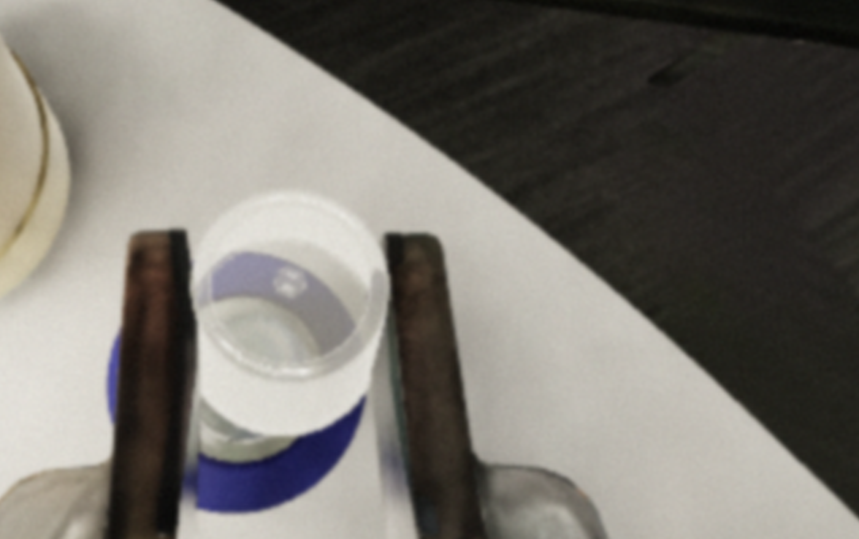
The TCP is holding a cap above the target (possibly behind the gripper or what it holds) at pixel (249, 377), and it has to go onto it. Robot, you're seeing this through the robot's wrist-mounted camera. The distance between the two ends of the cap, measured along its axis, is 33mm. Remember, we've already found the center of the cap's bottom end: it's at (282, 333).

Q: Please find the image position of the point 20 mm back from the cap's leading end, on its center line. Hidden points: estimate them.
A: (286, 305)
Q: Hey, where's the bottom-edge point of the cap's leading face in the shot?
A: (282, 436)
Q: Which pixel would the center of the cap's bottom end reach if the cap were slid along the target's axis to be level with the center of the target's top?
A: (280, 334)
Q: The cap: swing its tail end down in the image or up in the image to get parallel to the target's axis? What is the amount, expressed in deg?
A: 6 deg down
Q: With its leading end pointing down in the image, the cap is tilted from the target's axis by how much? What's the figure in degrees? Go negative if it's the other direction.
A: 6
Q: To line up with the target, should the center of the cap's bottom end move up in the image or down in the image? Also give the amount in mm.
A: 6 mm down
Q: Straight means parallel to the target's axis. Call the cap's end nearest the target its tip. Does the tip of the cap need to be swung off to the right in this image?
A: No.
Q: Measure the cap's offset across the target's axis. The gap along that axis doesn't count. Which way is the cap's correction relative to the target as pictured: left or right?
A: Left
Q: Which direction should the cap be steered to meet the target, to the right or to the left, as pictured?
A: It should be steered to the left.
